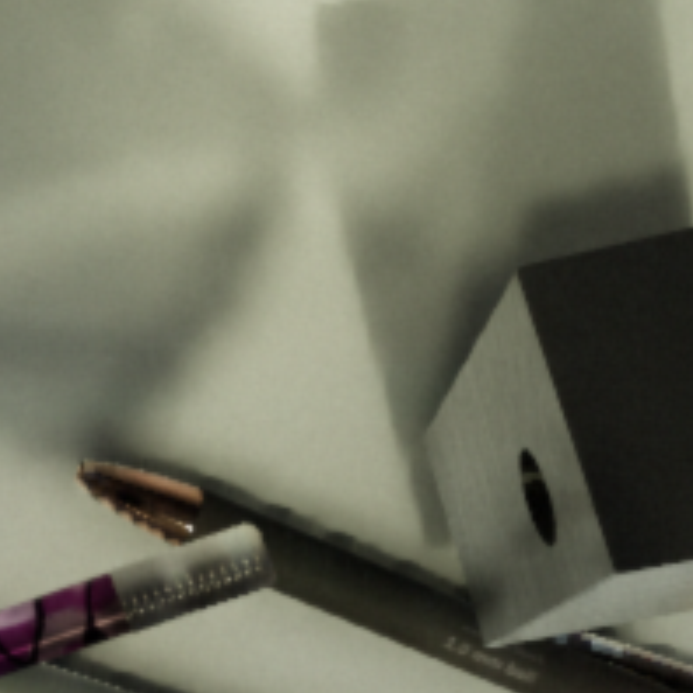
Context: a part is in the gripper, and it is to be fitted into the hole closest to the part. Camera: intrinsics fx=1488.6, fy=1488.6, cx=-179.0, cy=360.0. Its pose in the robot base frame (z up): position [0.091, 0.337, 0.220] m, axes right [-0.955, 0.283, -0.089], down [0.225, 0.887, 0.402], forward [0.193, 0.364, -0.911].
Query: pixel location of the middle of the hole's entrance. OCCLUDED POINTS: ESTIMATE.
[537, 497]
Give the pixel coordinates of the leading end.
[264, 552]
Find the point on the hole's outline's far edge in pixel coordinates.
[525, 499]
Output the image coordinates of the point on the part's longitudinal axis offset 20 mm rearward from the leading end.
[109, 605]
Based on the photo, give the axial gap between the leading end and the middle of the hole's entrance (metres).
0.0316
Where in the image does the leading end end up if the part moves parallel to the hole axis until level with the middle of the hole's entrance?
[533, 498]
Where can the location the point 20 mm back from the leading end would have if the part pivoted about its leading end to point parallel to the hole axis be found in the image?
[103, 584]
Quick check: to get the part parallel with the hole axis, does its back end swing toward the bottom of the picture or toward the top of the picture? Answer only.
up
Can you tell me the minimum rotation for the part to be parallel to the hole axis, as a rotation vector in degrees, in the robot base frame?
[0, 6, -5]
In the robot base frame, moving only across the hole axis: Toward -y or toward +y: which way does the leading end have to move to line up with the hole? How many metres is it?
0.0011 m -y
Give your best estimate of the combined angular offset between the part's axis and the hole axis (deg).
8
